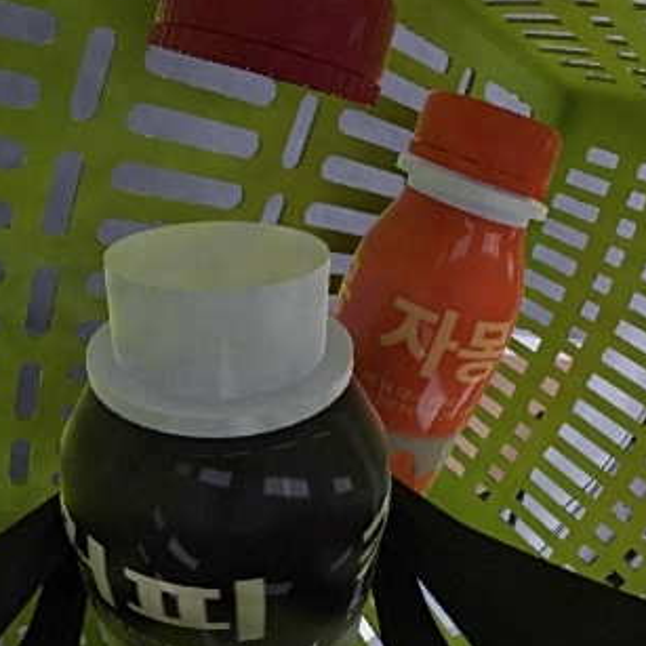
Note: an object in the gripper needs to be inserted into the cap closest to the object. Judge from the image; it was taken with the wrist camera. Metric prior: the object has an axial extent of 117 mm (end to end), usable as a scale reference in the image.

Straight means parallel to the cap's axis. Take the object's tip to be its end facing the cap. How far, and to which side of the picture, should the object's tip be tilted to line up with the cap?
15.9° to the right
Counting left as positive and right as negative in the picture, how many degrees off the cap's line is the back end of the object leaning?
-15.9°
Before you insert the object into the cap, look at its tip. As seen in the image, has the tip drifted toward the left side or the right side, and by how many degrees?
The left side, 15.9 degrees
